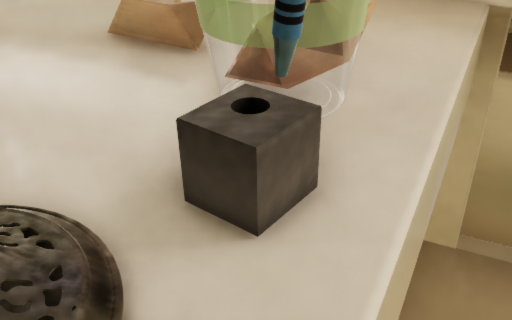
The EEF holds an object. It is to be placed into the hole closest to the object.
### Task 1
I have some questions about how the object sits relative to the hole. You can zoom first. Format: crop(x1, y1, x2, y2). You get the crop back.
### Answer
crop(160, 0, 360, 200)
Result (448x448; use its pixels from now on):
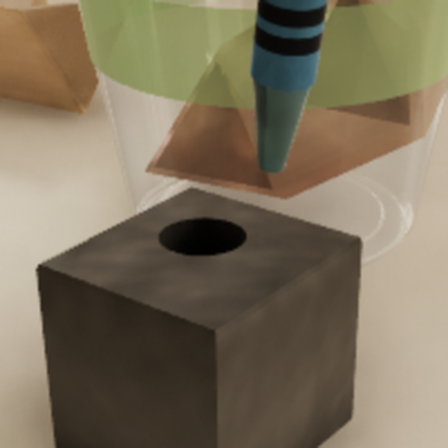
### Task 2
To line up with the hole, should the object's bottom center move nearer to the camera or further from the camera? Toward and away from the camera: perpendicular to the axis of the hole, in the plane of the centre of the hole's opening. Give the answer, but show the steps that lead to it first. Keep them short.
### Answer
Bottom at (270, 168), hole at (202, 236)
Gap along the axis ≈ 7.5 mm
Pushed straight in, it lands at (270, 223)
Its miss has a component of 12.5 px further from the camera
Scale that way ≈ 3.34 px/mm
Offset = 12.5 / 3.34 = 3.7 mm
=> nearer
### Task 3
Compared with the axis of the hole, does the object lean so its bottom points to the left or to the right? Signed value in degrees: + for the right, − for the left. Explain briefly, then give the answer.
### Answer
Bottom at (270, 168)
20 mm back along its center line: (290, 17)
If it were straight, that would be at (272, 6)
The difference has a component of 17.2 px to the right
At about 8.69 px/mm, that's 17.2 / 8.69 = 2.0 mm
Its back end leans asin(2.0 / 20) = 6° that way, so its bottom points to the left
=> -6
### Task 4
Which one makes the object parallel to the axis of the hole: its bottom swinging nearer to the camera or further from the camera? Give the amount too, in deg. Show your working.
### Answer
If it were straight, the object would be seen about 68° from end-on
It's seen about 59° from end-on
Its back end leans 68 - 59 = 9° nearer to the camera, so its bottom points further from the camera
=> nearer, 9 deg
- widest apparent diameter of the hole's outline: 89 px
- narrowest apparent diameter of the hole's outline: 38 px
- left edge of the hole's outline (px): (158, 236)
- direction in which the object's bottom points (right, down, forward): [-0.08, 0.76, 0.65]
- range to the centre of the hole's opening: 14.7 cm
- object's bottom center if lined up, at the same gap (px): (201, 180)
